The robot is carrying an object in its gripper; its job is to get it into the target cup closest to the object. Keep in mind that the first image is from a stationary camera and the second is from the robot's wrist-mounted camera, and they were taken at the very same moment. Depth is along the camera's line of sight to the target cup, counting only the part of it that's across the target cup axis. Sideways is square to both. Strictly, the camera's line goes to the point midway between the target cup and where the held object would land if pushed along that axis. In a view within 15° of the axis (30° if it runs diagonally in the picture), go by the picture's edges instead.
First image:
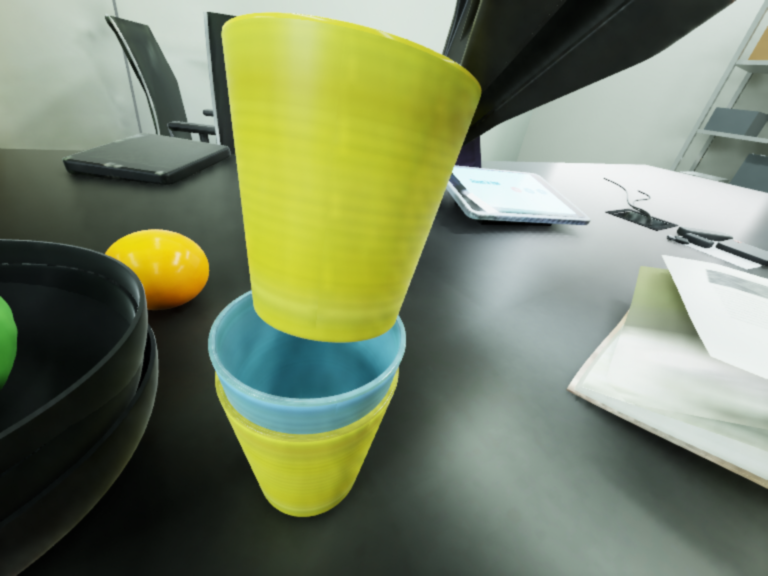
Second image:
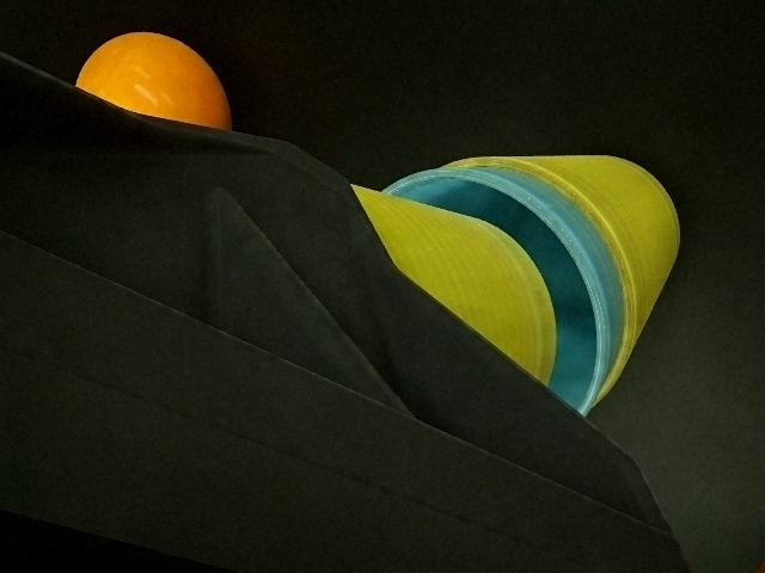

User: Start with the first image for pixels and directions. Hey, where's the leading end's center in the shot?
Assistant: (327, 310)
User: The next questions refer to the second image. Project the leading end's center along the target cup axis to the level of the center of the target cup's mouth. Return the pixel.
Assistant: (475, 316)
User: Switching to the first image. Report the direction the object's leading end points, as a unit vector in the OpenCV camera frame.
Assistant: [-0.18, 0.93, 0.32]
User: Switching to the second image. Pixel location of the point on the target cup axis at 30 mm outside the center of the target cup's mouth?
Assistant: (389, 363)
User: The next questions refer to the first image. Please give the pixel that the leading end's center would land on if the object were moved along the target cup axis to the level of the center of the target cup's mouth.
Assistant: (326, 328)
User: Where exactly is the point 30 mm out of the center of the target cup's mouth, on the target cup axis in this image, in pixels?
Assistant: (315, 262)
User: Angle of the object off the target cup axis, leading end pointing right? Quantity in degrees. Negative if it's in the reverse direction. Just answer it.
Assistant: -5
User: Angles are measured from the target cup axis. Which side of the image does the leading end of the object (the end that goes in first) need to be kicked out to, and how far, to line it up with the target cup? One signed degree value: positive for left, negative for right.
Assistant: -5°
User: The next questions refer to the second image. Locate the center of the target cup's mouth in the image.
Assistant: (458, 320)
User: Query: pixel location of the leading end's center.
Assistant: (455, 328)
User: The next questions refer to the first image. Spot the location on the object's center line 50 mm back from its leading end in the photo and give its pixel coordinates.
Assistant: (344, 180)
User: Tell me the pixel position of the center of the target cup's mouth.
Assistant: (313, 326)
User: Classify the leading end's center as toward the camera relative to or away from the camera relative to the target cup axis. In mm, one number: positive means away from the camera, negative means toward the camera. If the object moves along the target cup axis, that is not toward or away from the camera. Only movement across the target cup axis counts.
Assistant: -1.6
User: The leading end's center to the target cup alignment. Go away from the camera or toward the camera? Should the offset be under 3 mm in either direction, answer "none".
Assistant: none
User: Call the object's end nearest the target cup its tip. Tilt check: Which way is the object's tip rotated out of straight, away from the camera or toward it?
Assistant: The tip is rotated 12° toward the camera.
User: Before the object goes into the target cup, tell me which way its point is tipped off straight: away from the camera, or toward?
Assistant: Toward
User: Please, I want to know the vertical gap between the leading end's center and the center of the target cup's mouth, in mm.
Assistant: 9.6 mm
